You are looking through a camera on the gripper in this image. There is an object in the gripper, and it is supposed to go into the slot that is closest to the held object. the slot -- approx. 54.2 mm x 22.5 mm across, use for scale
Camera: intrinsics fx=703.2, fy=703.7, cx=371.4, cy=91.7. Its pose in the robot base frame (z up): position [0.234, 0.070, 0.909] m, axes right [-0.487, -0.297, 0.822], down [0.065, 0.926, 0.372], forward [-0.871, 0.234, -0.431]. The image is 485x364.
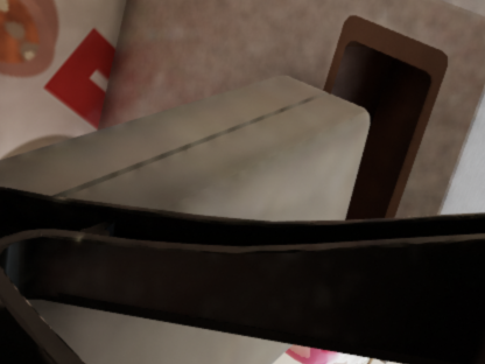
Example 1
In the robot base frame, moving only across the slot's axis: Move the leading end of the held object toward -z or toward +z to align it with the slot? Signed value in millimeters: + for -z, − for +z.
-2.3
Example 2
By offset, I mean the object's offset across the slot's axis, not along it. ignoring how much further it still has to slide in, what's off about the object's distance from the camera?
it's too far
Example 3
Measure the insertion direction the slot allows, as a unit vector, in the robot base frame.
[-1.00, 0.00, 0.00]
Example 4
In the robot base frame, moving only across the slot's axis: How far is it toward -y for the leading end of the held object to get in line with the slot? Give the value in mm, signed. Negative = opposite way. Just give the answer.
6.4
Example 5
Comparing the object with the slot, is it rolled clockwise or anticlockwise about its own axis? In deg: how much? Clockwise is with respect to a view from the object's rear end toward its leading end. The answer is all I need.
0.9° anticlockwise
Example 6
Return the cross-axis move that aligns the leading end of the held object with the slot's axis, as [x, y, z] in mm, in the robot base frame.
[0.0, -6.4, 2.3]
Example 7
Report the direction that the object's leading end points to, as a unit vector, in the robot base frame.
[-0.99, -0.11, -0.09]
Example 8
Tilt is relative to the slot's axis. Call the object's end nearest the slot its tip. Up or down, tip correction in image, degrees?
Down 8.2°
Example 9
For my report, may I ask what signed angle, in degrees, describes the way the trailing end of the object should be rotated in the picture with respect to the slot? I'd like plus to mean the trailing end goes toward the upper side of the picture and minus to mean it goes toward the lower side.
+8.2°
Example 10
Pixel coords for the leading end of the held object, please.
(306, 199)
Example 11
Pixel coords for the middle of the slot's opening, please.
(353, 167)
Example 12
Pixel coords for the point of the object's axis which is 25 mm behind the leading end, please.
(235, 244)
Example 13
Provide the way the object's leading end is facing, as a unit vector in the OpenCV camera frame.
[0.44, -0.20, 0.88]
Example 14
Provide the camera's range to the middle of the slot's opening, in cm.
16.1 cm
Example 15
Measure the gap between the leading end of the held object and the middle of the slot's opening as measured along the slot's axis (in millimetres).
12.5
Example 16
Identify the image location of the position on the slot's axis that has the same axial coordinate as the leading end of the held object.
(322, 176)
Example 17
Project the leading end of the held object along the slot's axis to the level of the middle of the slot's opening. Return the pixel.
(337, 188)
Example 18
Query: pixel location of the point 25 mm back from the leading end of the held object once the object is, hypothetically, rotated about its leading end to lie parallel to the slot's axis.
(229, 225)
